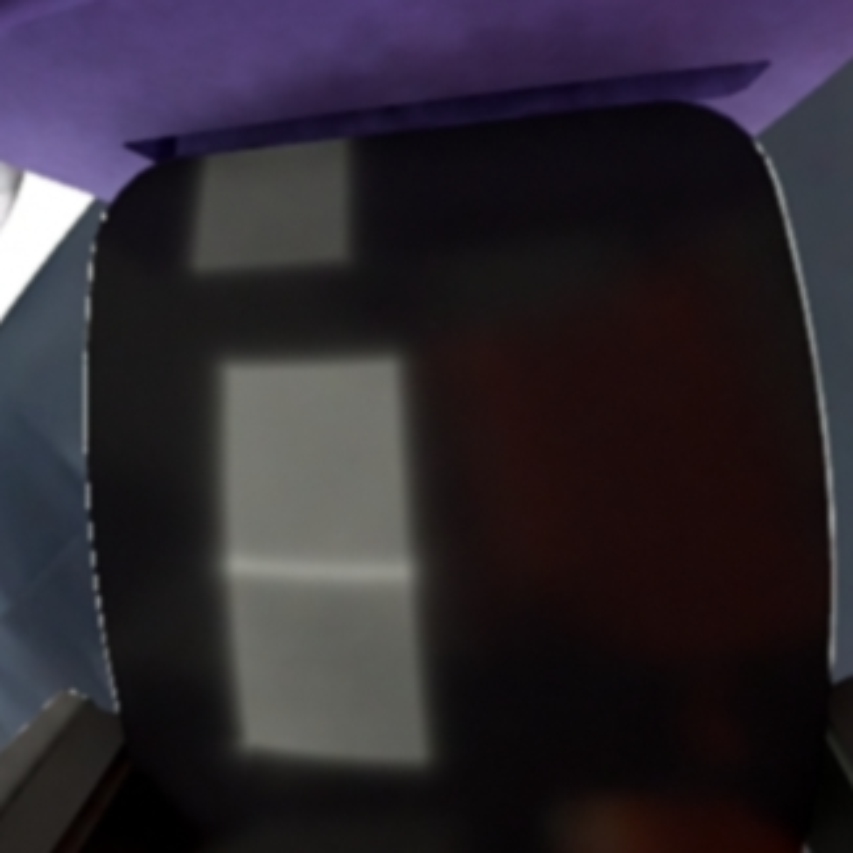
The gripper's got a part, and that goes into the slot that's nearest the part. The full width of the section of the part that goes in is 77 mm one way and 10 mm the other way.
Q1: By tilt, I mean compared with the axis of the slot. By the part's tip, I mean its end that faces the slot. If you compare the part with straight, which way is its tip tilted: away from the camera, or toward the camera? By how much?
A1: Away from the camera, 7 degrees
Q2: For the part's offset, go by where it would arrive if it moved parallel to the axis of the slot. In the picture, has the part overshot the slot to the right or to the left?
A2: It has overshot to the left.
